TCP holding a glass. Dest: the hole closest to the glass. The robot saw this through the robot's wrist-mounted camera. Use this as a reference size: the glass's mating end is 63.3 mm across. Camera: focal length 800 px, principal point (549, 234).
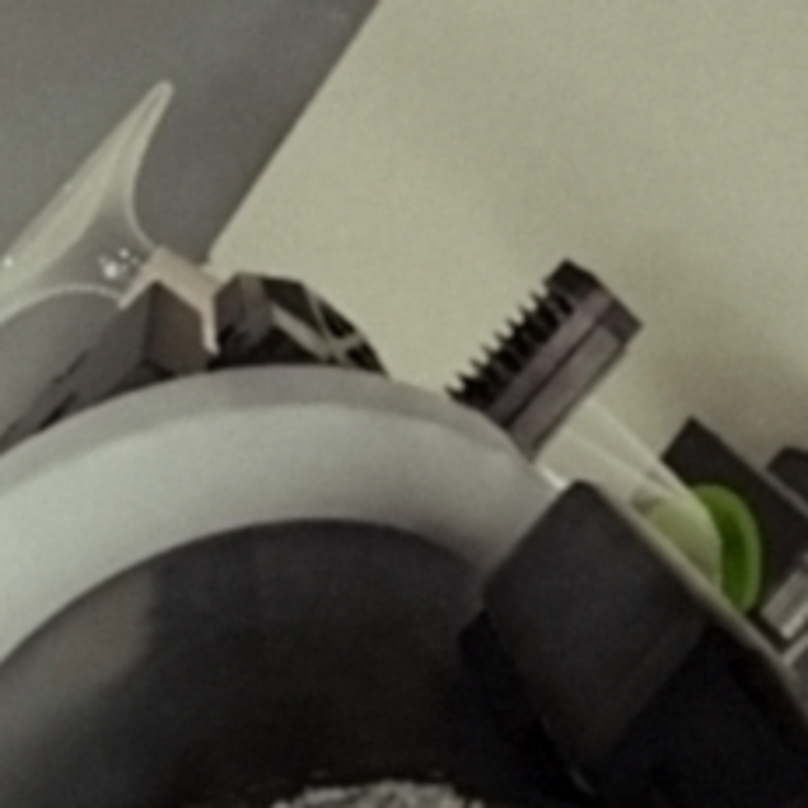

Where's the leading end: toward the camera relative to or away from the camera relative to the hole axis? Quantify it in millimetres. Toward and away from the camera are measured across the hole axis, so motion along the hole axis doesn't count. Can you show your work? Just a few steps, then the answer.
Leading end at (640, 586), hole at (665, 601)
Gap along the axis ≈ 9.1 mm
Pushed straight in, it lands at (663, 601)
Its miss has a component of 1.5 px away from the camera
Scale that way ≈ 2.07 px/mm
Offset = 1.5 / 2.07 = 0.7 mm
Final answer: 0.7 mm away
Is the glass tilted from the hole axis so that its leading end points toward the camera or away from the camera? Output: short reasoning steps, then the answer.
If it were straight, the glass would be seen about 57° from end-on
It's seen about 47° from end-on
Its back end leans 57 - 47 = 10° toward the camera, so its leading end points away from the camera
Final answer: Away
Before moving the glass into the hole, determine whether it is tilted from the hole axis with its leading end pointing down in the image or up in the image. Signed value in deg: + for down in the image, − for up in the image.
-1
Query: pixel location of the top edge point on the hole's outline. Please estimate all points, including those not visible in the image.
(715, 501)
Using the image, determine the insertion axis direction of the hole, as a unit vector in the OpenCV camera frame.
[0.77, 0.59, 0.25]
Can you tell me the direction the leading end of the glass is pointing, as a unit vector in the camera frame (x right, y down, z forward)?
[0.70, 0.58, 0.41]
